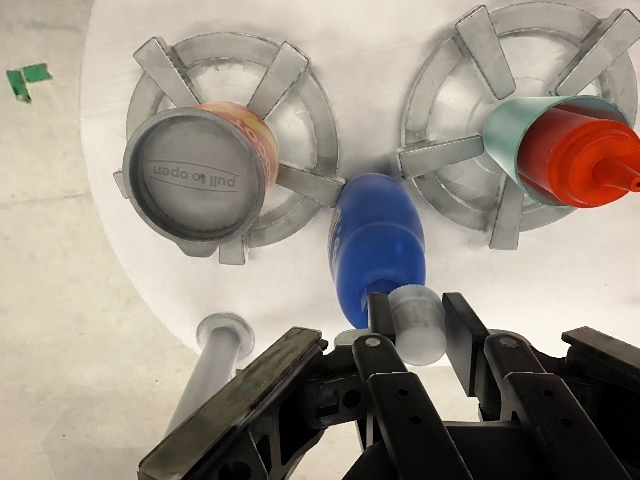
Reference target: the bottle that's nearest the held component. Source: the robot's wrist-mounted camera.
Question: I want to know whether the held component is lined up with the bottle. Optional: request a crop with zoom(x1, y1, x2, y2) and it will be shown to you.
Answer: zoom(350, 230, 500, 380)
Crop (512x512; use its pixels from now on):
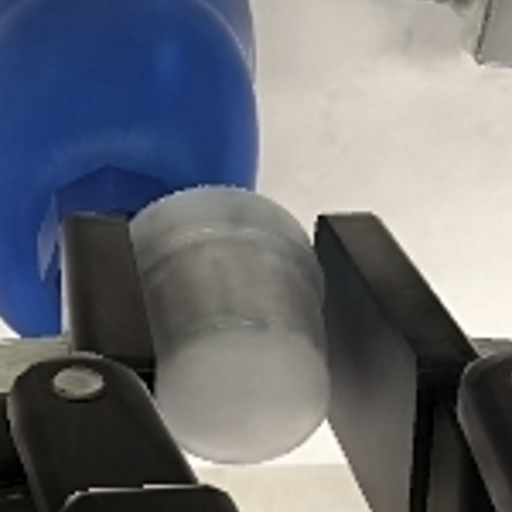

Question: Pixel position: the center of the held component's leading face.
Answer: (210, 275)

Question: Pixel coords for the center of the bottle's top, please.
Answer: (121, 277)

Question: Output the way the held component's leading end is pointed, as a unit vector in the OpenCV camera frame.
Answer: [0.05, -0.38, 0.92]

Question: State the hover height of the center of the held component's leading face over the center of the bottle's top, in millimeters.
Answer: 5 mm

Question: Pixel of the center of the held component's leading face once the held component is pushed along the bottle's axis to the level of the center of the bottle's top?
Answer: (203, 253)

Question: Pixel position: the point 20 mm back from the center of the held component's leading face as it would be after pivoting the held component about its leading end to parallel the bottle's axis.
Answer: (238, 375)

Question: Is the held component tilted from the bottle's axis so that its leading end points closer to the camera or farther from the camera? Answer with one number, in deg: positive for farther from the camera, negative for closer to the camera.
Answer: -0.2
